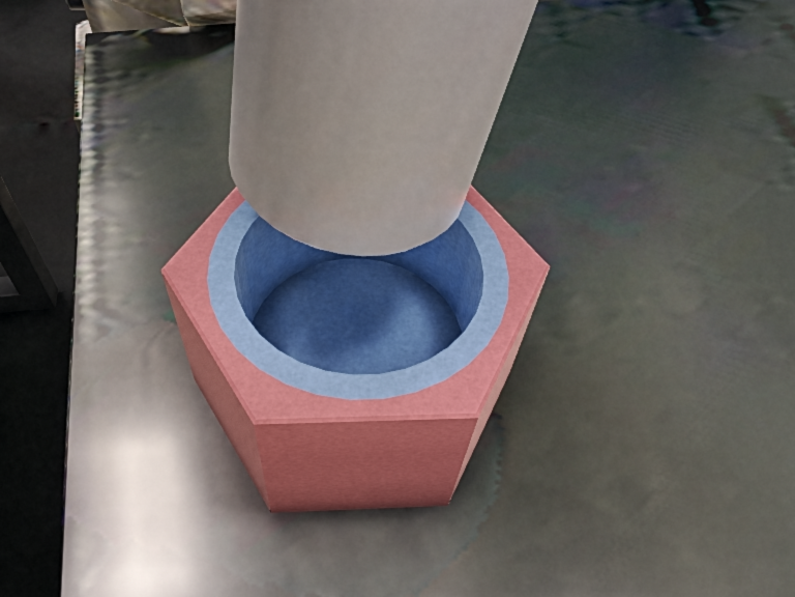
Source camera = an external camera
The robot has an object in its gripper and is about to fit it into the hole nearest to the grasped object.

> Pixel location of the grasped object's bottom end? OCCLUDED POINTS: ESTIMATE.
[348, 178]

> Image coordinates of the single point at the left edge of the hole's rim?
[234, 262]

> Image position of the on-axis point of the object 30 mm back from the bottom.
[372, 62]

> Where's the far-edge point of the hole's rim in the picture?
[362, 178]

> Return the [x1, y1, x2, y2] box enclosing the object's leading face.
[233, 110, 457, 259]

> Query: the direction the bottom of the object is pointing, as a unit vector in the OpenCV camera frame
[-0.21, 0.66, 0.73]

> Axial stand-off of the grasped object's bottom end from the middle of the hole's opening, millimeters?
8 mm

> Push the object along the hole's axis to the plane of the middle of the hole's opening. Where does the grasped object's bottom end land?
[347, 203]

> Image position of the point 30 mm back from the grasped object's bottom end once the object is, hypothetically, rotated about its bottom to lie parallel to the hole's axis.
[350, 68]

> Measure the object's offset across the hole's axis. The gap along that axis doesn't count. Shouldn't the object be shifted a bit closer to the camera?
Yes

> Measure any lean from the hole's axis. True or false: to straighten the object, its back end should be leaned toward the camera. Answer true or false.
true

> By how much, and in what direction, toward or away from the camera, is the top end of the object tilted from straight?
6° away from the camera
